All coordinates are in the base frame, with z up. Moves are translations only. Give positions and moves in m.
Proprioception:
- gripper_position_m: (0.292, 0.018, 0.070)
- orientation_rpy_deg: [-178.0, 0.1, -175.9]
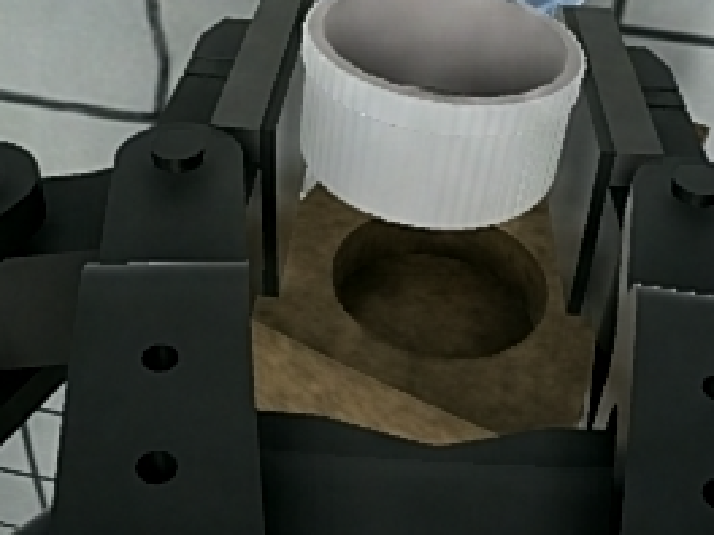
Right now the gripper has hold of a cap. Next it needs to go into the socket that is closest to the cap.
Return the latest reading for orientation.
[-178.0, 0.1, -175.9]

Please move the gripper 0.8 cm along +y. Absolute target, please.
(0.292, 0.026, 0.070)
